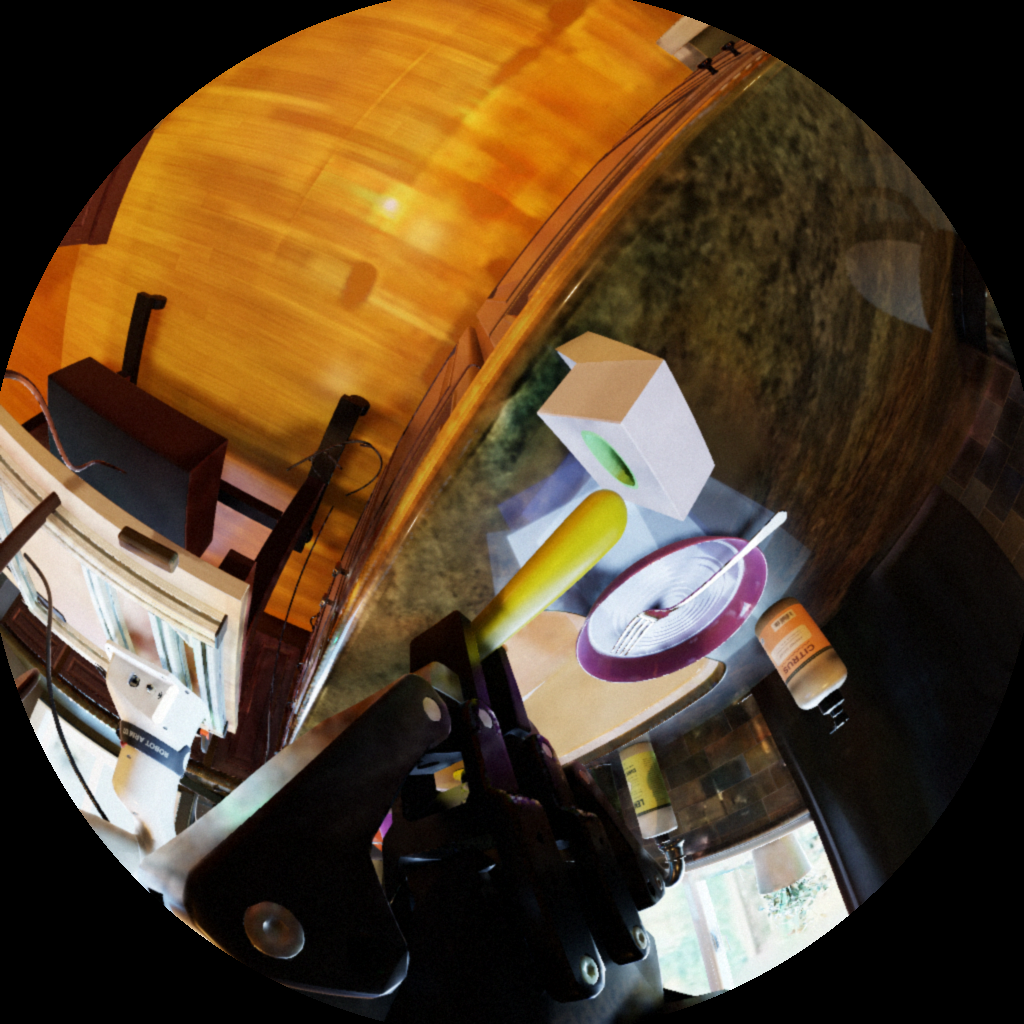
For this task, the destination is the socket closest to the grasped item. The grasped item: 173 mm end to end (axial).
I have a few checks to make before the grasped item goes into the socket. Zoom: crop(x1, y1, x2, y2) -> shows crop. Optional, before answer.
crop(390, 340, 800, 750)
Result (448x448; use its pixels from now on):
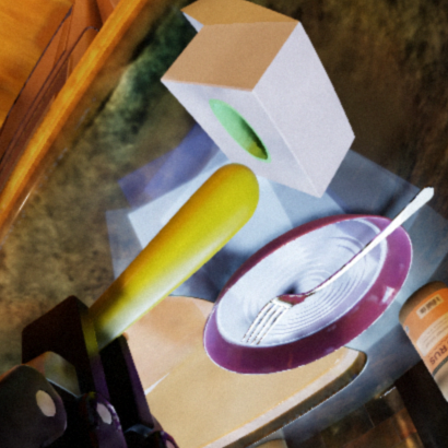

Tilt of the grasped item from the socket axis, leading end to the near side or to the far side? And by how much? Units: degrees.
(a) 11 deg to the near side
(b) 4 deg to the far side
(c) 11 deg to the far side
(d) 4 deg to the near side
b

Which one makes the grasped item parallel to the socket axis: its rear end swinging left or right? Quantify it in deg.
9 deg right

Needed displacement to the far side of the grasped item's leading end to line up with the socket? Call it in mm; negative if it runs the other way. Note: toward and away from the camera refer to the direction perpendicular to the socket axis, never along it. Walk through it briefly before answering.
Leading end at (254, 174), socket at (241, 132)
Gap along the axis ≈ 10.1 mm
Pushed straight in, it lands at (270, 150)
Its miss has a component of 2.1 px to the near side
Scale that way ≈ 1.08 px/mm
Offset = 2.1 / 1.08 = 1.9 mm
Answer: 1.9
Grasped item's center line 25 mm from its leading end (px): (199, 230)
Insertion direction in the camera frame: [0.60, -0.80, 0.09]
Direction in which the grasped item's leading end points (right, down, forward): [0.72, -0.68, 0.13]
